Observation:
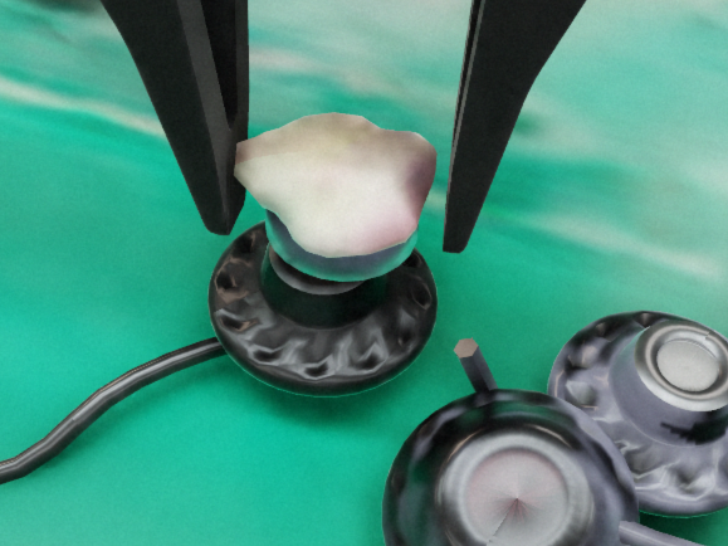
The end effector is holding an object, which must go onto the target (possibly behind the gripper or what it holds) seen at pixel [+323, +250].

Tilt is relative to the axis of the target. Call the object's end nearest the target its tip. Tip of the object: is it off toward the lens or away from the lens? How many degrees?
Toward the lens, 3°
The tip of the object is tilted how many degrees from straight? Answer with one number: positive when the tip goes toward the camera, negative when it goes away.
+3°
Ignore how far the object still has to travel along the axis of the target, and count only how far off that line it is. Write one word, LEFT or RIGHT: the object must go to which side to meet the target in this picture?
LEFT
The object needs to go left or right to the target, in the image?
Left
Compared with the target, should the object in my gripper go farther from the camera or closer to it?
It should go closer to the camera.
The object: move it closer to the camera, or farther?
Closer
